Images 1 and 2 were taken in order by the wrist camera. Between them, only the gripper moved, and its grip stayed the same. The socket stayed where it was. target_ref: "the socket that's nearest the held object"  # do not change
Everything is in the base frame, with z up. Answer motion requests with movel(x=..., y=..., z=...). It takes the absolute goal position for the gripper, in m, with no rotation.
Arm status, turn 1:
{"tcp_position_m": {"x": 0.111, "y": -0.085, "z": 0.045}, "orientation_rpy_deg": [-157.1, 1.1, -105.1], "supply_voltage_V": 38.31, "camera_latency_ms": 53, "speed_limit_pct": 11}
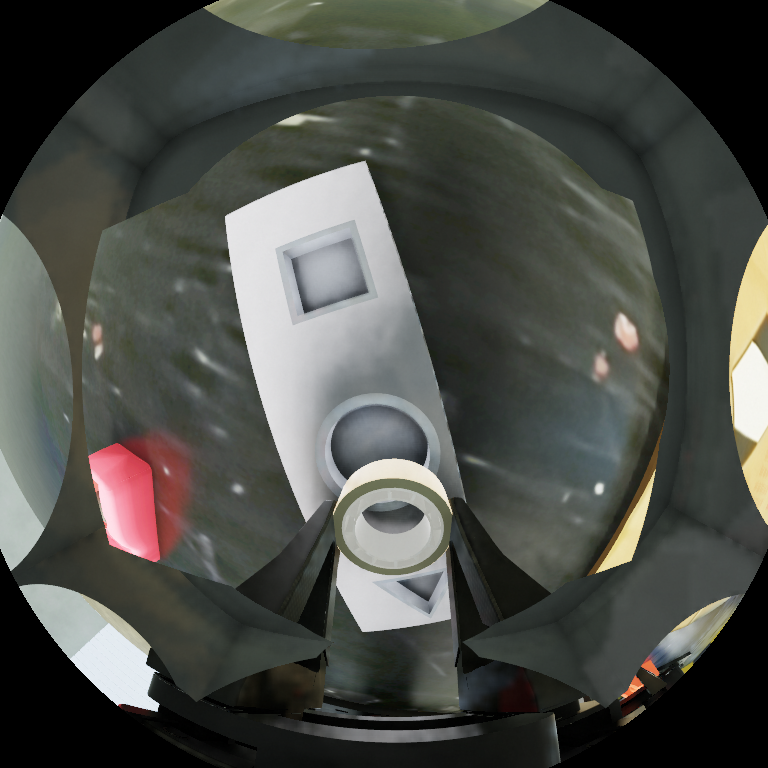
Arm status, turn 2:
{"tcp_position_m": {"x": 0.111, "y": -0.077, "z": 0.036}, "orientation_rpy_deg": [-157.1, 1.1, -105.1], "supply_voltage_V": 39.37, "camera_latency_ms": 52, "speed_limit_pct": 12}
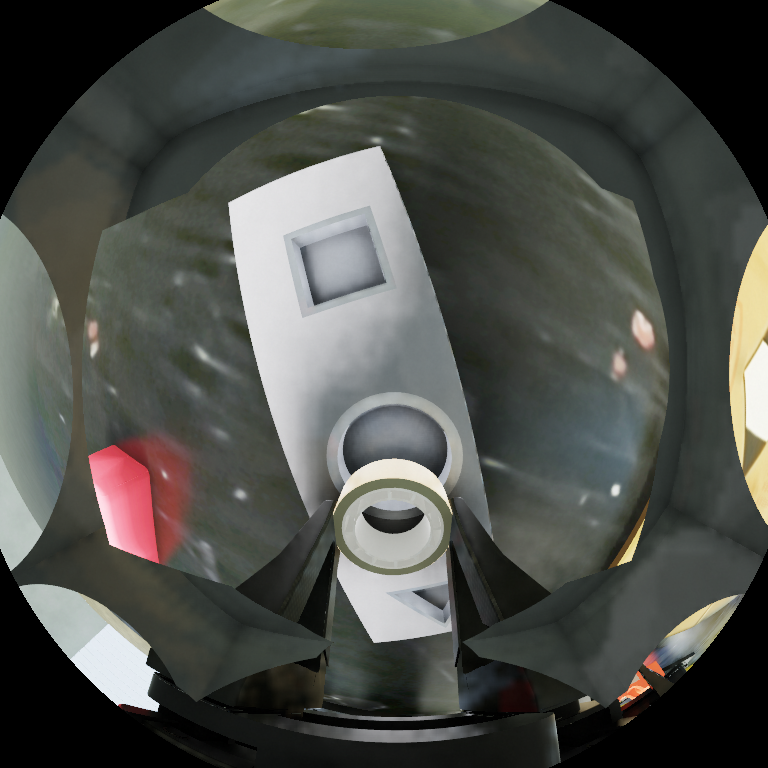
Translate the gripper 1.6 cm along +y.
movel(x=0.111, y=-0.061, z=0.036)
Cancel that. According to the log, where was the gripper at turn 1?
{"x": 0.111, "y": -0.085, "z": 0.045}
